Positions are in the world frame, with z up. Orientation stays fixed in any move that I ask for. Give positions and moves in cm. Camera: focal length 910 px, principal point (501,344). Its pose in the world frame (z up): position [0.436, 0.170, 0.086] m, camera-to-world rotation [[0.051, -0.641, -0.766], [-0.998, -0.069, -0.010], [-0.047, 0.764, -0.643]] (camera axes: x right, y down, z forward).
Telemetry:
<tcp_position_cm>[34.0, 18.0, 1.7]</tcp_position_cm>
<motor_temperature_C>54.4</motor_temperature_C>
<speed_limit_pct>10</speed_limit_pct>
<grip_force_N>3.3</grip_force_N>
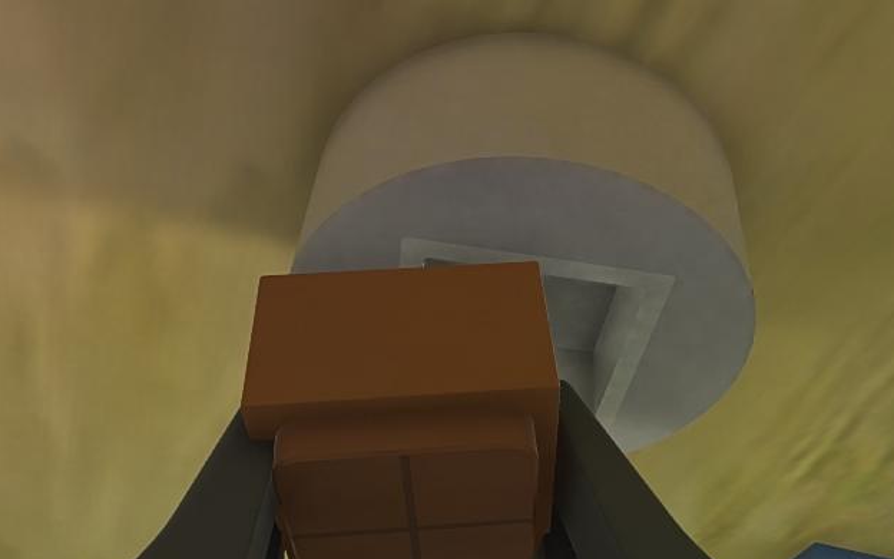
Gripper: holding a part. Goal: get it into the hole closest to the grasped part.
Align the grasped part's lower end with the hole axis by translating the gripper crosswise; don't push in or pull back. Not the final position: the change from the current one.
[-2.0, -1.4, 0.0]
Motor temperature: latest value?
54.4 C
